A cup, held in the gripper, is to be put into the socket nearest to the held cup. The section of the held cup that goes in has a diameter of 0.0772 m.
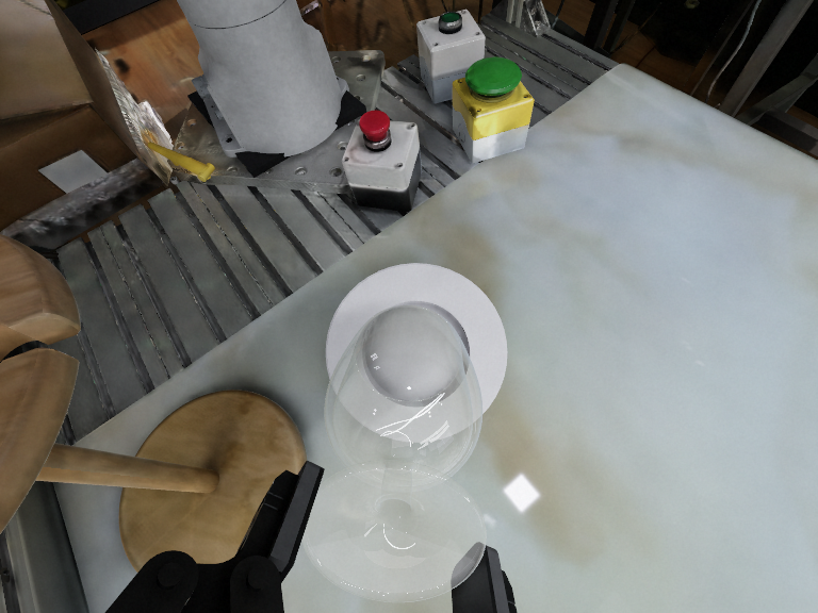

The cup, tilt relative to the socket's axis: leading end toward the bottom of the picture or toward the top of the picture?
up

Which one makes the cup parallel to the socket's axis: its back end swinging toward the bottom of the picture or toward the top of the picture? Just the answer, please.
up

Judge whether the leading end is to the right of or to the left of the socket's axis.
left

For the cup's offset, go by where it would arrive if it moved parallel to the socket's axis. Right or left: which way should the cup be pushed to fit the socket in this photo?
It should be pushed to the right.

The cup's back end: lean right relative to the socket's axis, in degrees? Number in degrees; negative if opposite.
-1

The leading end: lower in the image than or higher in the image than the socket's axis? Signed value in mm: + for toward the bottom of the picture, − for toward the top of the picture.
-6

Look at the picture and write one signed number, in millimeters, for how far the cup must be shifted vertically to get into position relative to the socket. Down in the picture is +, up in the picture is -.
+6 mm
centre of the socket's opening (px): (416, 354)
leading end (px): (408, 355)
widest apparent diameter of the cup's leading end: 109 px
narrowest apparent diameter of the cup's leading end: 97 px
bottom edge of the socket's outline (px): (415, 407)
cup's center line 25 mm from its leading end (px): (406, 374)
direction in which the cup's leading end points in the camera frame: [0.04, -0.34, 0.94]
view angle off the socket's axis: 12°

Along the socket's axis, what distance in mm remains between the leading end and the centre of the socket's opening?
Can't tell exactly from nearly end-on: roughly 9 to 40 mm. A look from the side would settle it.
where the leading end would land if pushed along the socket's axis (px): (409, 346)
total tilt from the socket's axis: 15°
